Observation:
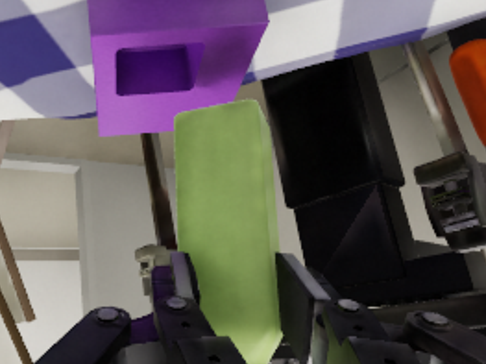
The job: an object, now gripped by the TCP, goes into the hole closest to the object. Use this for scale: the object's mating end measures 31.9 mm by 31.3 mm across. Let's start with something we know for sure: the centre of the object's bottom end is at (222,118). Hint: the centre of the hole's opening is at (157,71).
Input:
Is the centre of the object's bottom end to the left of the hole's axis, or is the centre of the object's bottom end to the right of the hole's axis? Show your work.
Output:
Leading end at (222,118), hole at (157,71)
Gap along the axis ≈ 24.2 mm
Pushed straight in, it lands at (213,65)
Its miss has a component of 56.4 px right
Scale that way ≈ 2.47 px/mm
Offset = 56.4 / 2.47 = 22.8 mm
Final answer: Right

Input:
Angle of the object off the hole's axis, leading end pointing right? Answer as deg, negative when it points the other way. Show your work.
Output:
Leading end at (222,118)
50 mm back along its center line: (230,244)
If it were straight, that would be at (244,241)
The difference has a component of 13.9 px left
At about 2.8 px/mm, that's 13.9 / 2.8 = 5.0 mm
Its back end leans asin(5.0 / 50) = 6° that way, so its leading end points right
Final answer: 6

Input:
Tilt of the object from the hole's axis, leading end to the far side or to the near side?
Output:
Near side

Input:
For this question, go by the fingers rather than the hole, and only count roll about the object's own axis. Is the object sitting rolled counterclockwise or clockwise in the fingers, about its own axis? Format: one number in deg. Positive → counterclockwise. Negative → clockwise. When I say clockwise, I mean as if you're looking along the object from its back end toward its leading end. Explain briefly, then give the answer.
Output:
Across its leading end, its midline runs from (185,124) to (262,110)
Square in the fingers, that would run from (183,118) to (262,117)
So it's rolled about 24° counterclockwise
Final answer: 24

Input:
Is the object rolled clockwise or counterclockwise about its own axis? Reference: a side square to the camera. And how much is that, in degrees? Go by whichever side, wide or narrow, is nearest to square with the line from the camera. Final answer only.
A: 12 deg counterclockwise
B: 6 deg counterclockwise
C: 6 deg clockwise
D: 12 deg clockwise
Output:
A

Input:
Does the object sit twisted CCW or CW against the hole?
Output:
It sits twisted 27° CCW.

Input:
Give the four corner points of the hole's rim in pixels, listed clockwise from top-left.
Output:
(115,48), (206,42), (192,90), (115,96)

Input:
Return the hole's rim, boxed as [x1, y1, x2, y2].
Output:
[115, 42, 206, 96]

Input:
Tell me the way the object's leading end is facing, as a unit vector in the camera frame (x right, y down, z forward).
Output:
[-0.01, -0.98, 0.22]

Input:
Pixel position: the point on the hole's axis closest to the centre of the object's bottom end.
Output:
(164,124)
